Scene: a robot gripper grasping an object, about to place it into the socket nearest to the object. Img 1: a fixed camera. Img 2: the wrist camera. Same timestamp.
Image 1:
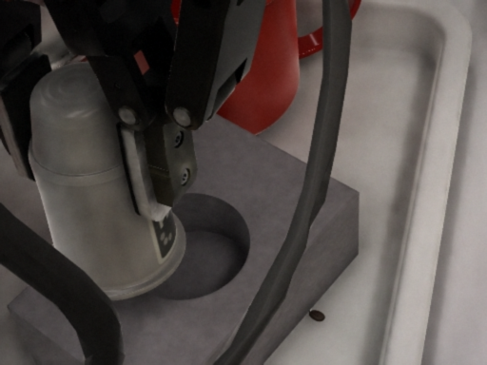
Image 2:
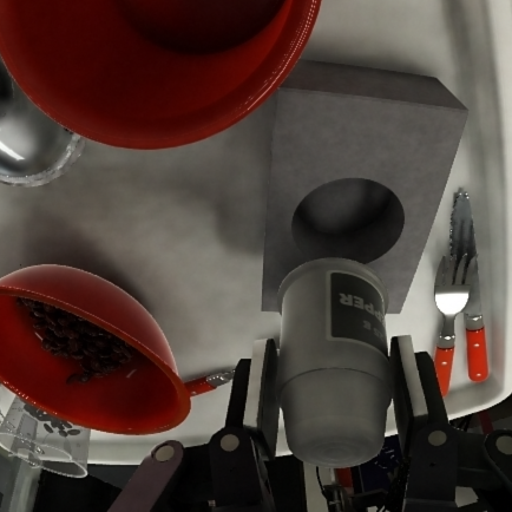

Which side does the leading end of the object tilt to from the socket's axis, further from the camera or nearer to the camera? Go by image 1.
Nearer
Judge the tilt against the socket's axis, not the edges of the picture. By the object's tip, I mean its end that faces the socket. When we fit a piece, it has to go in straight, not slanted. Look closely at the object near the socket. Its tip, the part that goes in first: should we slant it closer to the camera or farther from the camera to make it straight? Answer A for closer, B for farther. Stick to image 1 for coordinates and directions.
B
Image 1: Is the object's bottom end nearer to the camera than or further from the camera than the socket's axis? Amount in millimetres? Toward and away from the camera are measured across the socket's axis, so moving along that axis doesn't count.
Nearer, 10.2 mm
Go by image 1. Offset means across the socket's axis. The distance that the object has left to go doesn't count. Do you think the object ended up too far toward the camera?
Yes
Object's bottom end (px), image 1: [119, 250]
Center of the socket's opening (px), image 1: [184, 244]
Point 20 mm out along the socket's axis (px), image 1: [177, 211]
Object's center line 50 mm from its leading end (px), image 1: [90, 139]
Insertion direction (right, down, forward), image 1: [0.08, 0.63, 0.77]
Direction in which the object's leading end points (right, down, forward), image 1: [0.10, 0.74, 0.67]
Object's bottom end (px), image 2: [332, 300]
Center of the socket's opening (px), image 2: [348, 226]
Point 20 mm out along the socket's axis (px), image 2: [355, 258]
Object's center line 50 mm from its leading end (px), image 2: [334, 398]
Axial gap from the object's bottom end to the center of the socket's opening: 19.9 mm
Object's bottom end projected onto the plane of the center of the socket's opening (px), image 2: [328, 268]
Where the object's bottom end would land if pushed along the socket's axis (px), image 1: [129, 282]
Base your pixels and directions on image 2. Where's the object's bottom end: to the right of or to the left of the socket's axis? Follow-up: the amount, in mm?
Left, 11.5 mm
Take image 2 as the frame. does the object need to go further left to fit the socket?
no
